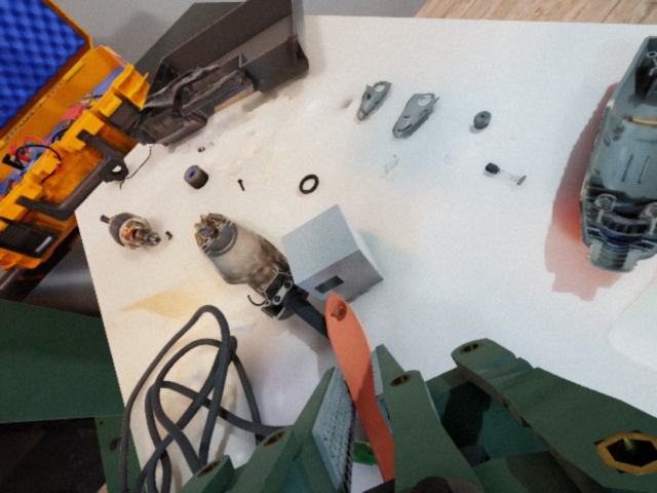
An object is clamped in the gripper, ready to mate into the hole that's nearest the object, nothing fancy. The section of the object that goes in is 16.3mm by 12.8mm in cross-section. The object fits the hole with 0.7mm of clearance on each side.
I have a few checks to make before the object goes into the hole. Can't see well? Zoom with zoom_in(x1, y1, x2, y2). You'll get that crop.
zoom_in(240, 260, 390, 410)
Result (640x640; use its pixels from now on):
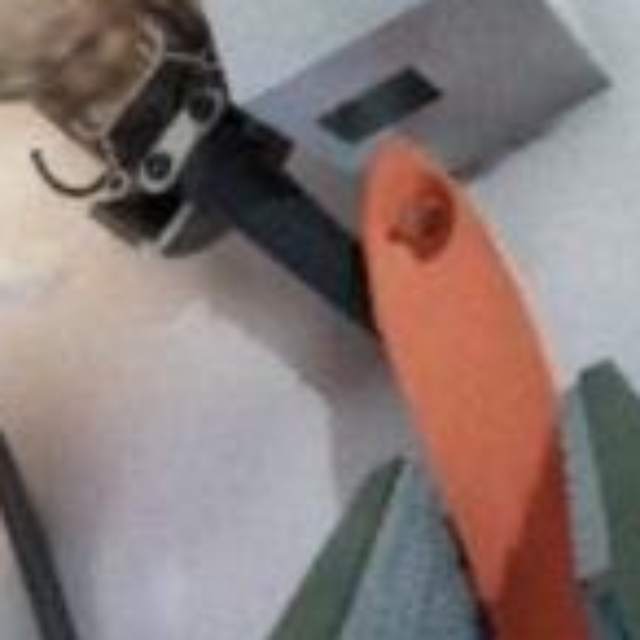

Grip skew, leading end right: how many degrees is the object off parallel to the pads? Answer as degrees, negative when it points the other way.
2

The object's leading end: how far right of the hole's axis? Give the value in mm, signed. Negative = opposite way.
0.4

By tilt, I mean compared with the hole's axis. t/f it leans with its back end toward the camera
true

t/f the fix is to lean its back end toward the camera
false

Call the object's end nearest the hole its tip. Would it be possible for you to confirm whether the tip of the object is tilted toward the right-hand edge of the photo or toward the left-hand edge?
It is tilted toward the right-hand edge.

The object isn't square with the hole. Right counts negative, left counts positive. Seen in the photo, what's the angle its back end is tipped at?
2°

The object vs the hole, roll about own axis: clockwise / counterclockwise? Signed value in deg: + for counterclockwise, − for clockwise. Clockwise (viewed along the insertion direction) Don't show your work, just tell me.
-8

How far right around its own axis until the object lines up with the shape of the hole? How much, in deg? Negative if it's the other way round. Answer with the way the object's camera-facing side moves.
-8

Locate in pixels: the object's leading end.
(402, 159)

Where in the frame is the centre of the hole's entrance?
(379, 107)

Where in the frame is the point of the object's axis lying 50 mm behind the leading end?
(502, 468)

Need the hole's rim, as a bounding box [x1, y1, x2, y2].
[311, 65, 445, 146]

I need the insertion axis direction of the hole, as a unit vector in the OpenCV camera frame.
[-0.32, -0.77, 0.56]

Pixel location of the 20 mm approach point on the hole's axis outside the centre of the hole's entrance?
(423, 222)

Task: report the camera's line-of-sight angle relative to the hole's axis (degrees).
63 degrees

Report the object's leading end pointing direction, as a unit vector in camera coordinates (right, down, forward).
[-0.23, -0.64, 0.73]

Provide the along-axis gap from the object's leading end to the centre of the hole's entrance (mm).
7.6 mm

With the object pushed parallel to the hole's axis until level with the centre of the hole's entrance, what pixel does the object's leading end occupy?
(386, 117)

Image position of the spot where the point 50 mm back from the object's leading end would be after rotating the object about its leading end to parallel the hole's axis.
(527, 488)
